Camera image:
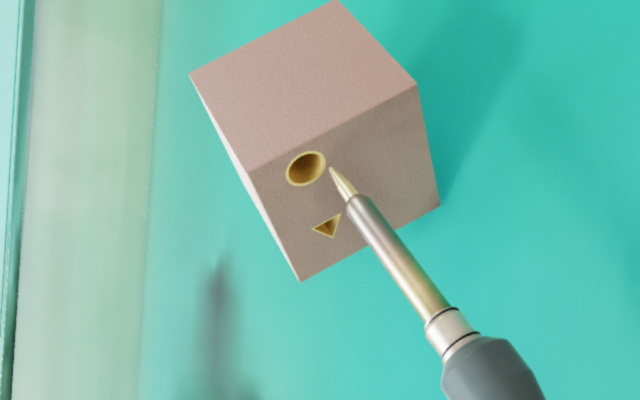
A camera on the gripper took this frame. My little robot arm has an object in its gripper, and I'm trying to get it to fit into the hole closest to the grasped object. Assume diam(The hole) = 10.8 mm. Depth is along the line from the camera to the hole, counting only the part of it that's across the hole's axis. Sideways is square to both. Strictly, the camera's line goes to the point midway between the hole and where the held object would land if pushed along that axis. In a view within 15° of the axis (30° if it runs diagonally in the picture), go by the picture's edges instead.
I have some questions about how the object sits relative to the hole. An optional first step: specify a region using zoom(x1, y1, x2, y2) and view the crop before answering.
zoom(270, 120, 390, 240)
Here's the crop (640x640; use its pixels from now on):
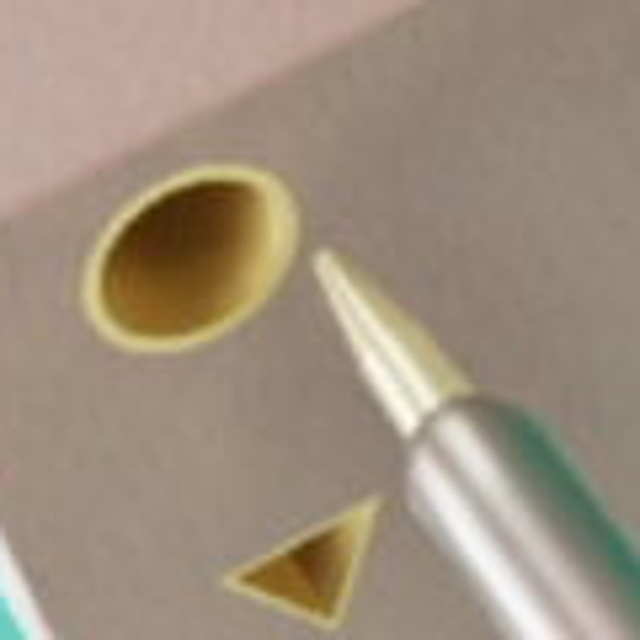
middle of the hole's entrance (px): (191, 260)
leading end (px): (320, 252)
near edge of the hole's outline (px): (150, 202)
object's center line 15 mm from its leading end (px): (460, 445)
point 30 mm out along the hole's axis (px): (439, 629)
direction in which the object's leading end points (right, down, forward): [-0.48, -0.69, 0.55]
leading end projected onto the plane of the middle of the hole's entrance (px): (293, 214)
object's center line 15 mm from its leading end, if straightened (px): (444, 429)

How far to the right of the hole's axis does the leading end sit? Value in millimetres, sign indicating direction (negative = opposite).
6

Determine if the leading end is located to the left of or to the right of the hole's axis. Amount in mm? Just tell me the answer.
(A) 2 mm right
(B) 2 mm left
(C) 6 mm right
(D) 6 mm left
C

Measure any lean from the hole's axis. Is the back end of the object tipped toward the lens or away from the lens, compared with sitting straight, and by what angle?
Away from the lens, 8°

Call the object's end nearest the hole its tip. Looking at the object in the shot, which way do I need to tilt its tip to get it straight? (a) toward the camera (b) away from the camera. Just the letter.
b

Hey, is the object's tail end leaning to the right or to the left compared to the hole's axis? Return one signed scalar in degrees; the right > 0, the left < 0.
1
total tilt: 8°
